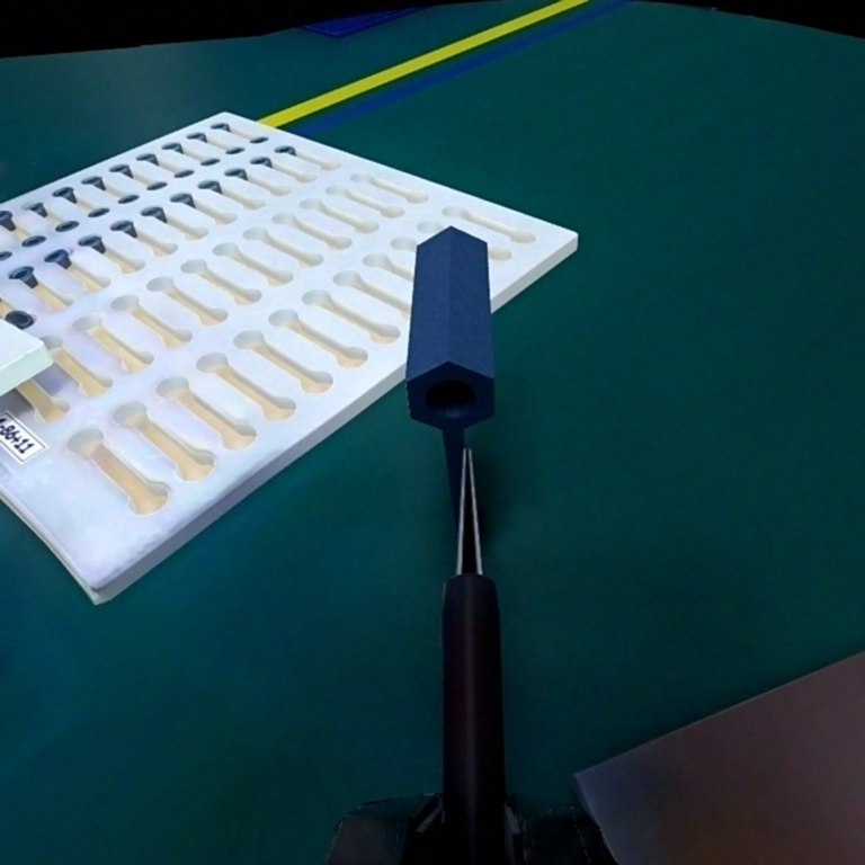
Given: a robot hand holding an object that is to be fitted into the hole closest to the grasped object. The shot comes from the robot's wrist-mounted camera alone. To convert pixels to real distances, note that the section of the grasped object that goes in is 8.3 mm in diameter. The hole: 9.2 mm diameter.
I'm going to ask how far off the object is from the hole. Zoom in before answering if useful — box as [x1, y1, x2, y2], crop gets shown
[280, 280, 610, 610]
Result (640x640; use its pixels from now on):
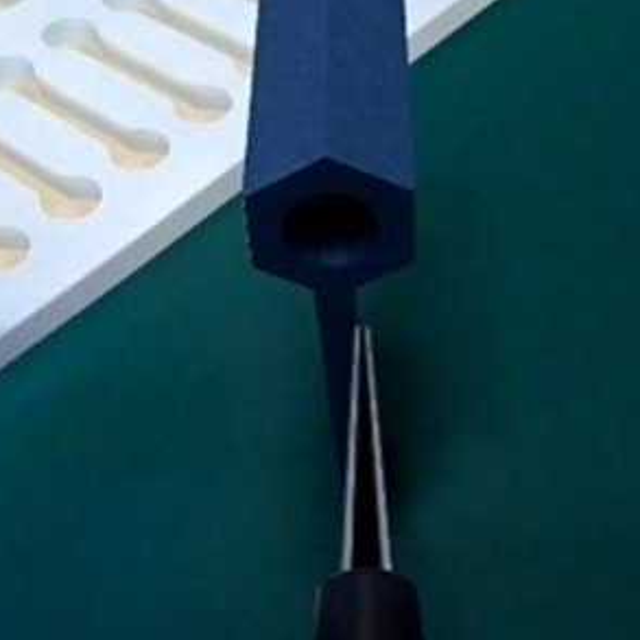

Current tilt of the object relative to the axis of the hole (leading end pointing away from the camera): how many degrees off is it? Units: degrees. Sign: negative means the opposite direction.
-18

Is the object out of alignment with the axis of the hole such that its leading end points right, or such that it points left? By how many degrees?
Left, 1 degree

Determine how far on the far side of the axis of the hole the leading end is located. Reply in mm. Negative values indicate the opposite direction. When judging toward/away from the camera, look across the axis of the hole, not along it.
-0.7
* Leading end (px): (362, 327)
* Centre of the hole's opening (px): (330, 230)
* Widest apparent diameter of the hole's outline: 97 px
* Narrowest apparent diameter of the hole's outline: 72 px
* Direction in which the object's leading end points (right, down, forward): [0.01, -0.89, 0.45]
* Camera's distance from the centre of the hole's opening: 12.7 cm
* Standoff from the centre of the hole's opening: 13.2 mm
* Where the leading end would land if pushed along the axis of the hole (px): (361, 225)
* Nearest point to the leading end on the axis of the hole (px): (329, 332)
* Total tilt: 18 degrees
